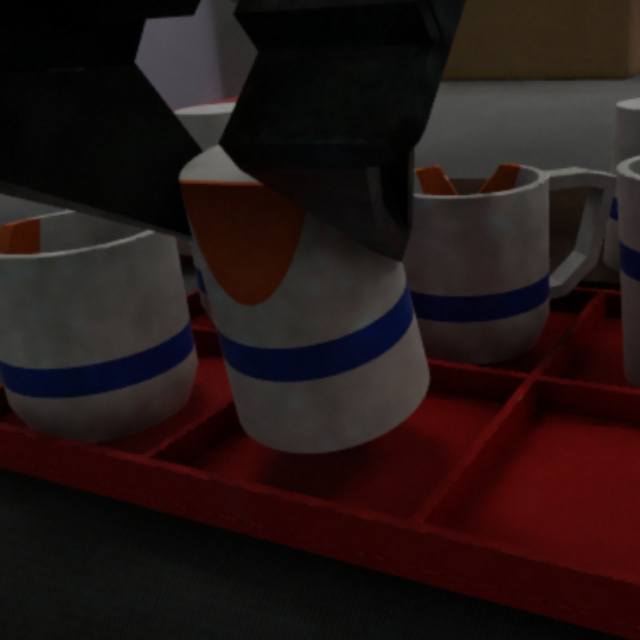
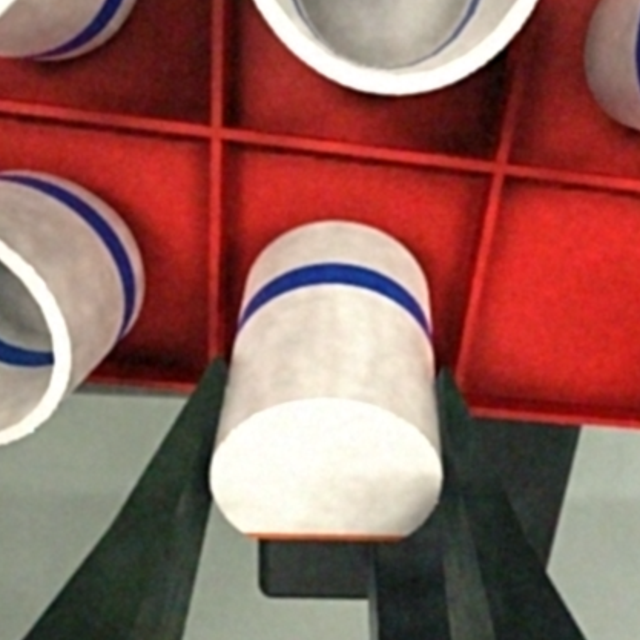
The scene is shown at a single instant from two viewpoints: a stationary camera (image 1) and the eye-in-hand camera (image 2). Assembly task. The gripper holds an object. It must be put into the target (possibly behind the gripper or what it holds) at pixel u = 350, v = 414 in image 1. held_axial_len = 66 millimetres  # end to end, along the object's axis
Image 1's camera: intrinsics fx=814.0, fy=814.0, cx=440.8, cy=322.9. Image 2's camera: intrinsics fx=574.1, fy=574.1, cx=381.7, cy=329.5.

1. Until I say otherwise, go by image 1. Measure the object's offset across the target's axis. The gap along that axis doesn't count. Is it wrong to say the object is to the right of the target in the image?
Yes

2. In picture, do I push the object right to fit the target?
Yes

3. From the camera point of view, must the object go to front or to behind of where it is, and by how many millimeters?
To behind, 1.3 mm

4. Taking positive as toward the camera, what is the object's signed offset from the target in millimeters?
+1.3 mm

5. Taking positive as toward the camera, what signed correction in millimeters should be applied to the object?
-1.3 mm

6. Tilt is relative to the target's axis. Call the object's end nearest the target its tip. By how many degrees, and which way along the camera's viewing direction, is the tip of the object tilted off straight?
10° away from the camera

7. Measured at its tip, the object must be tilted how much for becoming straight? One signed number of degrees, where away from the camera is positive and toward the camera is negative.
-10°

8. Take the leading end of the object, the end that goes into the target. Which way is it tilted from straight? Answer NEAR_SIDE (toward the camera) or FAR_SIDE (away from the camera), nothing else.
FAR_SIDE

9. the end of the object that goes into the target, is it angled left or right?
right
